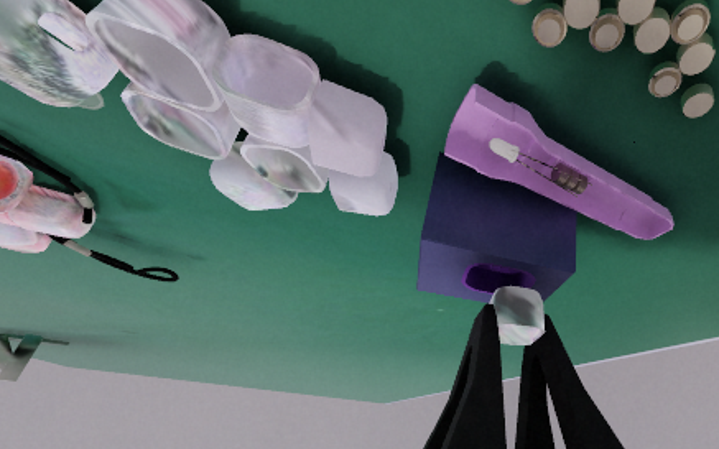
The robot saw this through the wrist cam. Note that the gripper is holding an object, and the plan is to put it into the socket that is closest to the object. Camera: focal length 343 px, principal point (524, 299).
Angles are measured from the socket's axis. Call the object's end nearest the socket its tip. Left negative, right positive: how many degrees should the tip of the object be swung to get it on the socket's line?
4°

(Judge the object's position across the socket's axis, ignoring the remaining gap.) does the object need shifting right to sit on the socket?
no

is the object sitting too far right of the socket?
yes

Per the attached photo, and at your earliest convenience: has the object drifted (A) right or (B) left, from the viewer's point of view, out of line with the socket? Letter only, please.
A

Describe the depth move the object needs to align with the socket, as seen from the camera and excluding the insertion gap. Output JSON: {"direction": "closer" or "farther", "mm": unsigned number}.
{"direction": "closer", "mm": 6.0}

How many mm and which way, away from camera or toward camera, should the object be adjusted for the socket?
6.0 mm toward the camera.

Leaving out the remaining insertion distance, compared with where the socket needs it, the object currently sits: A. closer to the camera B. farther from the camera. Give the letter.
B

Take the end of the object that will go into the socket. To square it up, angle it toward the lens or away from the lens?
Toward the lens
